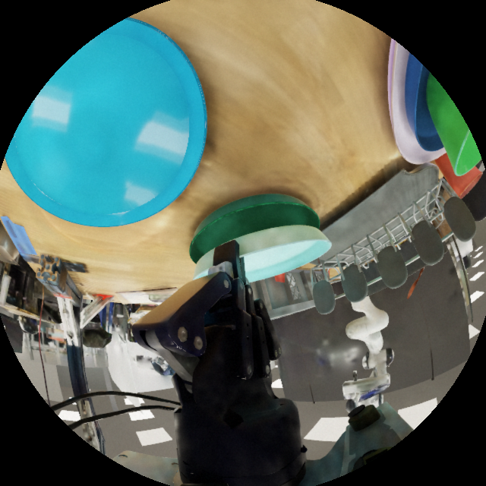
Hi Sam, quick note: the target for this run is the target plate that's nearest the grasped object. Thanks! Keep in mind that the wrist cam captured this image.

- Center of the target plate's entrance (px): (257,247)
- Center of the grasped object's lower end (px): (259,254)
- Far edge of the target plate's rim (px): (262,266)
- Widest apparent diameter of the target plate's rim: 131 px
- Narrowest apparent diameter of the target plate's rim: 60 px
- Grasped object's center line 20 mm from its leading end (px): (263,268)
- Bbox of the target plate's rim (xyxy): [191, 203, 318, 271]
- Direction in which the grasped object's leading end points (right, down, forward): [-0.23, -0.91, 0.35]
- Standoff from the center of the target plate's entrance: 12.3 mm
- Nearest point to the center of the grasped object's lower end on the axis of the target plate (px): (259,255)
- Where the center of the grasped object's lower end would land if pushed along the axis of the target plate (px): (257,246)
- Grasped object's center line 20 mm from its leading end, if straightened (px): (263,268)

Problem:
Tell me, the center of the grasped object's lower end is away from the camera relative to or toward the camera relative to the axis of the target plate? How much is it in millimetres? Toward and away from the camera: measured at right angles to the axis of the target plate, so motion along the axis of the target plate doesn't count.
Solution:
Hard to tell from this view: somewhere between 13.0 mm toward and 1.0 mm away. I'd look again from closer, or from another side.

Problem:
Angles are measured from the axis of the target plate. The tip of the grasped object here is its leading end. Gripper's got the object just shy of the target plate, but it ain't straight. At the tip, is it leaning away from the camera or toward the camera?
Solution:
Toward

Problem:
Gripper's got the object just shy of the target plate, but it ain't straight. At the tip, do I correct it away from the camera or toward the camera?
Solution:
Away
